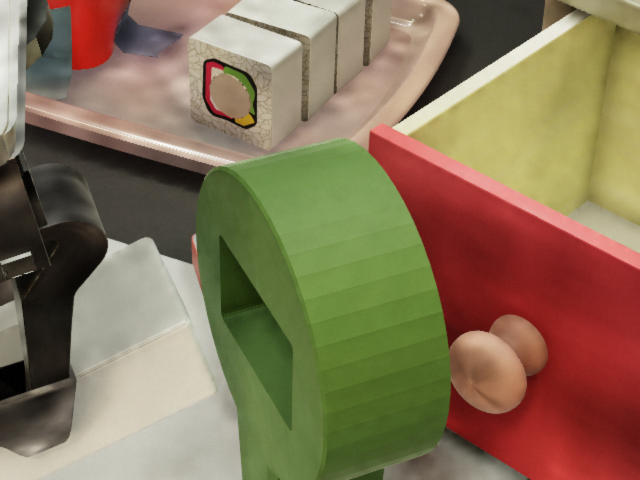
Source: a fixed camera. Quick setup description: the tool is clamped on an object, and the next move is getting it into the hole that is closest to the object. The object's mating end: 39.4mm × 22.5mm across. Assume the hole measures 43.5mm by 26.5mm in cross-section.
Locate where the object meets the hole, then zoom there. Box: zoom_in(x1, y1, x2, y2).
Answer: zoom_in(0, 90, 390, 480)
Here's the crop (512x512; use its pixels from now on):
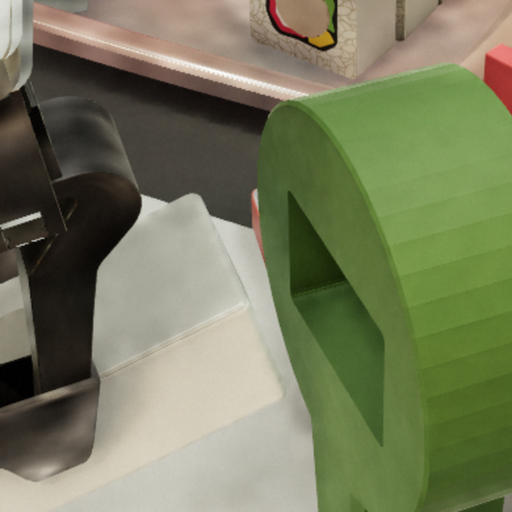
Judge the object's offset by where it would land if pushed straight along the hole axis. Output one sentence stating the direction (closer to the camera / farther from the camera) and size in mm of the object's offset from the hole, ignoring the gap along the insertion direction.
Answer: The object is 7.9 mm farther from the camera.
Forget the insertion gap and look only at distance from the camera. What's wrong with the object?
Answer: Too far from the camera.
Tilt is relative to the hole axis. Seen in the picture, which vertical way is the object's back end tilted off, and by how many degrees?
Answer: Down, 10.0°
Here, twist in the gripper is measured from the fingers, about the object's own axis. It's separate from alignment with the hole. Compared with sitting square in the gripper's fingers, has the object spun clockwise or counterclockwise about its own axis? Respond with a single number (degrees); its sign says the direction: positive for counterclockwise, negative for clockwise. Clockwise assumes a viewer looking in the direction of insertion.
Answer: 6.2
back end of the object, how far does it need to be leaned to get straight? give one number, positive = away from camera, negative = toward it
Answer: -14.8°
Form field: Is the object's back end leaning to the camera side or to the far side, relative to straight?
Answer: The back end leans 14.8° to the far side.
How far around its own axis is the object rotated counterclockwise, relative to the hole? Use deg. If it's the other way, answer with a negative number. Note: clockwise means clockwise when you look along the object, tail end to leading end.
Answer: 7.4
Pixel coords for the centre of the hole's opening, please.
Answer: (334, 316)
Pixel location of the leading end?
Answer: (244, 289)
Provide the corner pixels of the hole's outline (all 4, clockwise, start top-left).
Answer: (287, 186), (384, 337), (383, 451), (290, 297)
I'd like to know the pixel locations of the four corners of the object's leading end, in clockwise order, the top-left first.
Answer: (196, 187), (240, 276), (295, 396), (249, 302)
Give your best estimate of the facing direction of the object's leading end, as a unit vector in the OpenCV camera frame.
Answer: [0.90, -0.43, 0.09]
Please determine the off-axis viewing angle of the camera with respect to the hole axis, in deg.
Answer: 73.6
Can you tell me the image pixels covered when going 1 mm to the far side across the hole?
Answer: 1.6
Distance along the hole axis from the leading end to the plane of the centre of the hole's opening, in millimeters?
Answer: 12.3 mm
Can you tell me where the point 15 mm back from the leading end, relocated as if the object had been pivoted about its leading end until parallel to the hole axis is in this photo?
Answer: (164, 311)
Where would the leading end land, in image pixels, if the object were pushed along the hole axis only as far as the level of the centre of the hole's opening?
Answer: (309, 271)
